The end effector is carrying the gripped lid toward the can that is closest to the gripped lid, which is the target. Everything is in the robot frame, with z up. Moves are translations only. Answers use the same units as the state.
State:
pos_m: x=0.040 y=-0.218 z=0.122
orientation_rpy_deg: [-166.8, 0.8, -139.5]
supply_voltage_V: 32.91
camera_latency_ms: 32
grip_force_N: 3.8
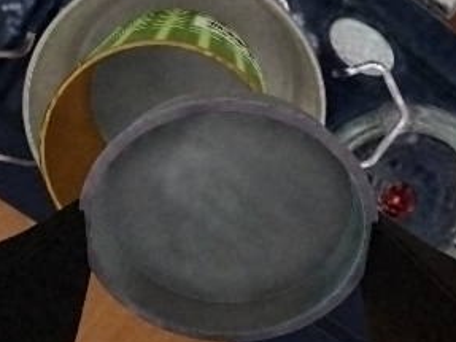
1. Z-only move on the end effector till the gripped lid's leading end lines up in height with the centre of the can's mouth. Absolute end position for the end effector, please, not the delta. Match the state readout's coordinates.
x=0.040 y=-0.218 z=0.107
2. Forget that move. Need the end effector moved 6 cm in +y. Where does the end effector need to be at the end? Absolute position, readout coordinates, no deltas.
x=0.040 y=-0.158 z=0.122
